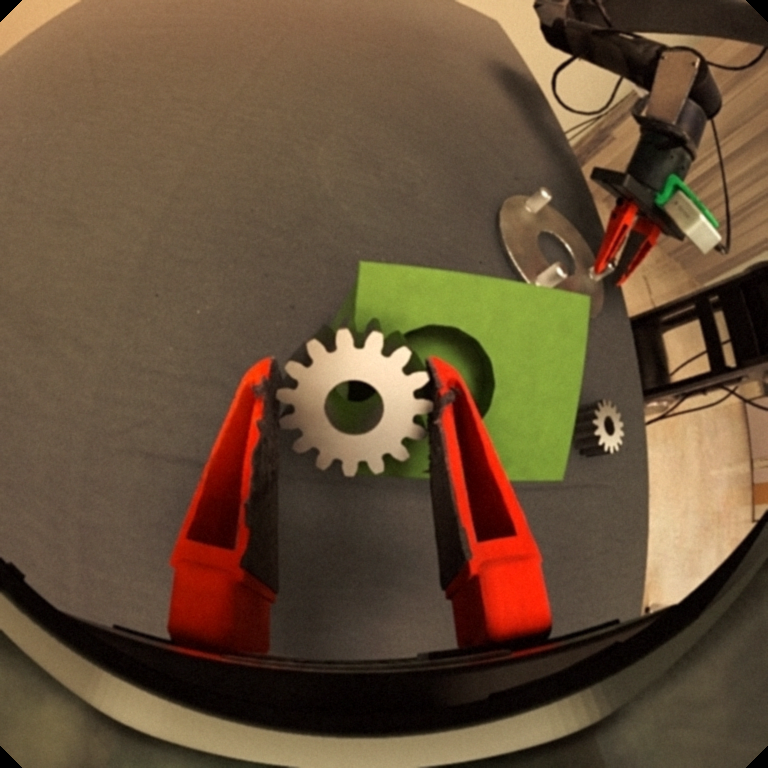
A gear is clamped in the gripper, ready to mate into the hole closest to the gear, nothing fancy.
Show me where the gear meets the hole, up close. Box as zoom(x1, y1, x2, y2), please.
zoom(150, 110, 570, 530)
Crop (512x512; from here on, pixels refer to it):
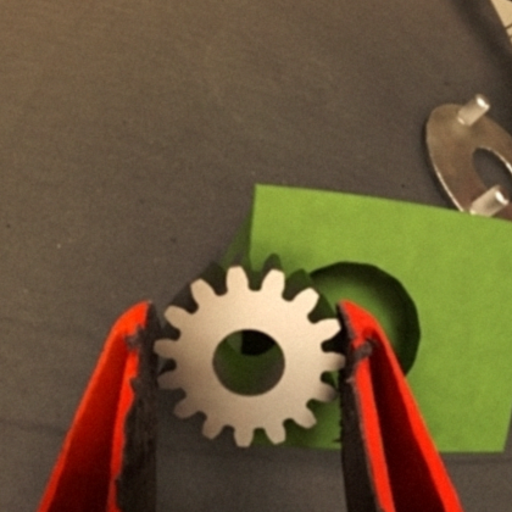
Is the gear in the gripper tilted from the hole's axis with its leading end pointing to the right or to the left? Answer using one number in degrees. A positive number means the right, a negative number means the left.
0
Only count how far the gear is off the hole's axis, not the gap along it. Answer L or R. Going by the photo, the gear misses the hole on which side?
L
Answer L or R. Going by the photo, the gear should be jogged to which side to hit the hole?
R
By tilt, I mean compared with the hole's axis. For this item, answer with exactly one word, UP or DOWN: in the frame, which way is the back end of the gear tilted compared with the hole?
DOWN
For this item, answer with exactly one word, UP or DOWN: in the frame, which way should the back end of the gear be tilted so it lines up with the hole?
UP
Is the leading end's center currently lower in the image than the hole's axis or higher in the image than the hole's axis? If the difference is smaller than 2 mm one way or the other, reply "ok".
Higher
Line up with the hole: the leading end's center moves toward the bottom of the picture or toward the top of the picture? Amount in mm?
3.5 mm down
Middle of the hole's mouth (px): (350, 336)
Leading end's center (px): (252, 329)
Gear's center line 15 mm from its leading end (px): (250, 347)
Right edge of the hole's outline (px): (420, 335)
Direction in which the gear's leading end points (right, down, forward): [-0.04, -0.30, 0.95]
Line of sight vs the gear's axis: 17 deg
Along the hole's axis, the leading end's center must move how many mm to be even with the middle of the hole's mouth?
Can't tell exactly when looking along the axis: roughly 5 to 19 mm. A look from the side would settle it.
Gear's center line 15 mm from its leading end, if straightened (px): (249, 338)
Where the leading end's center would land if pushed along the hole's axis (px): (253, 325)
